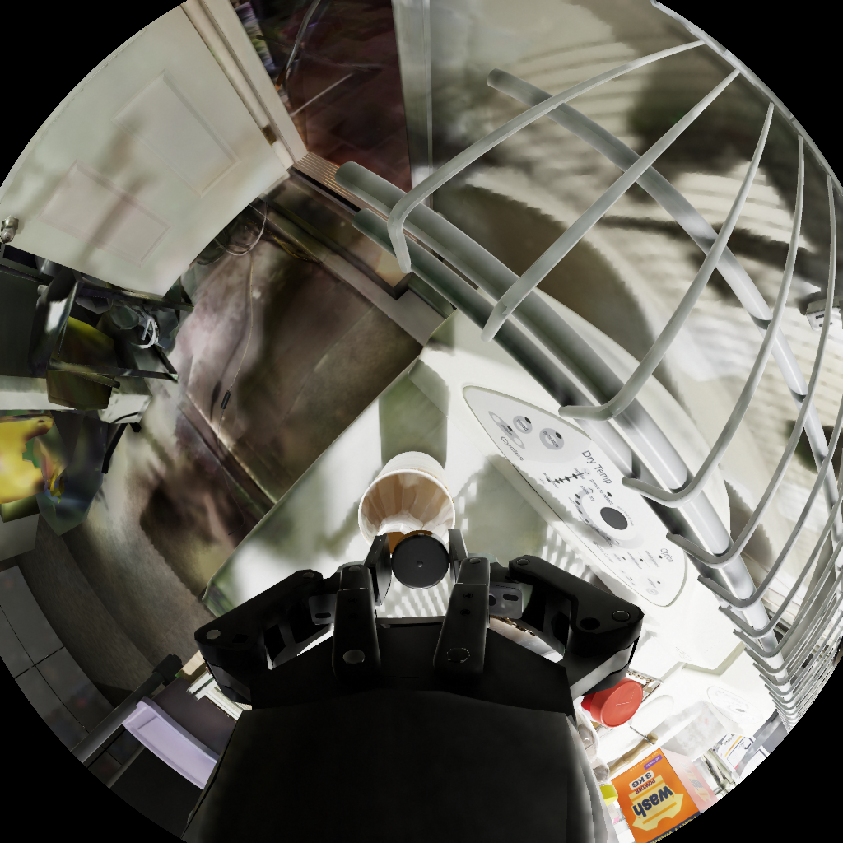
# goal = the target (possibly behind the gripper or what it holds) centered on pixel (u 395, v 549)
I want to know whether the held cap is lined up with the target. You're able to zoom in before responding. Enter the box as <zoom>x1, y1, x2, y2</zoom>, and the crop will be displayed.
<zoom>340, 490, 480, 630</zoom>
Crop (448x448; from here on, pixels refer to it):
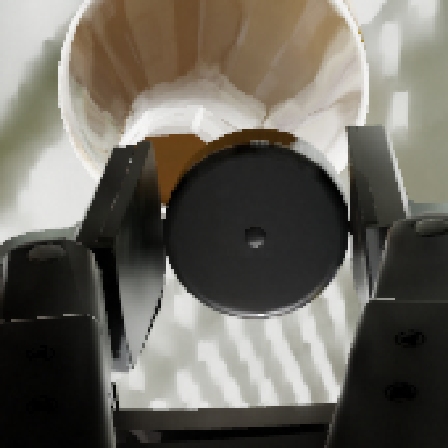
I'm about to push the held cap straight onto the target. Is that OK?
No. Tilt the held cap's back end 2.6° to the right and 9.3° away from the viewer, pivoting on its leading end. Move the held cap 14.1 mm to the left. Then push it straight on.
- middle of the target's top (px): (176, 189)
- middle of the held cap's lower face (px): (258, 214)
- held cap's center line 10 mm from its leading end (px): (254, 230)
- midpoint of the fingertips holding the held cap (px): (254, 190)
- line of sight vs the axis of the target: 24.6°
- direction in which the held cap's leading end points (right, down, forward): [0.05, 0.14, 0.99]
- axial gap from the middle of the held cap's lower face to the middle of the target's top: 3.0 mm
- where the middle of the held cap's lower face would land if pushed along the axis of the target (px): (258, 207)
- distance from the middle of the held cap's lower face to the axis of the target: 14.1 mm
